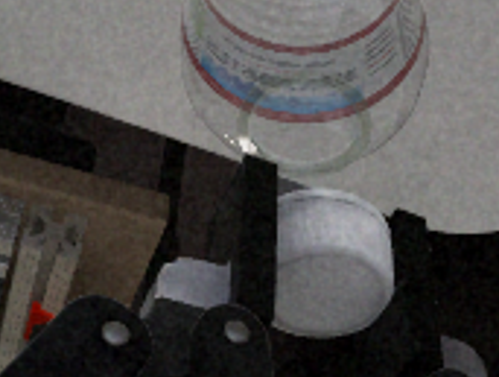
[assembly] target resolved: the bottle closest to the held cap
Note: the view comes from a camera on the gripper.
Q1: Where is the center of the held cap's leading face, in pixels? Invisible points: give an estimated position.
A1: (318, 239)
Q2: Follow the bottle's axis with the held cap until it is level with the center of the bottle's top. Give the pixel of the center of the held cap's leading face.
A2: (316, 154)
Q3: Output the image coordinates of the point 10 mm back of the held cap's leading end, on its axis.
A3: (319, 277)
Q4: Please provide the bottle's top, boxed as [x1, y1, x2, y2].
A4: [237, 74, 372, 179]
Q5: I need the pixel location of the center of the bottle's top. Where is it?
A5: (304, 129)
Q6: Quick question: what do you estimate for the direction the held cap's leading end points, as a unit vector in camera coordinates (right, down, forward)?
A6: [0.04, -0.75, 0.66]
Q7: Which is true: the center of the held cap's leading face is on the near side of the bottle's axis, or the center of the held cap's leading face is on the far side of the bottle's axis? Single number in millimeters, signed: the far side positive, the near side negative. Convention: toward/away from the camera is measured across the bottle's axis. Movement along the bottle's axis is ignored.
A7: 7.1
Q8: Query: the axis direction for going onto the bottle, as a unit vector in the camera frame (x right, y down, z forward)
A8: [0.03, -0.76, 0.65]
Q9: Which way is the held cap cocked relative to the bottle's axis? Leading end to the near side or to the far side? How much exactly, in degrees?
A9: Far side, 1 degree
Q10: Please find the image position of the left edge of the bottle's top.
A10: (236, 131)
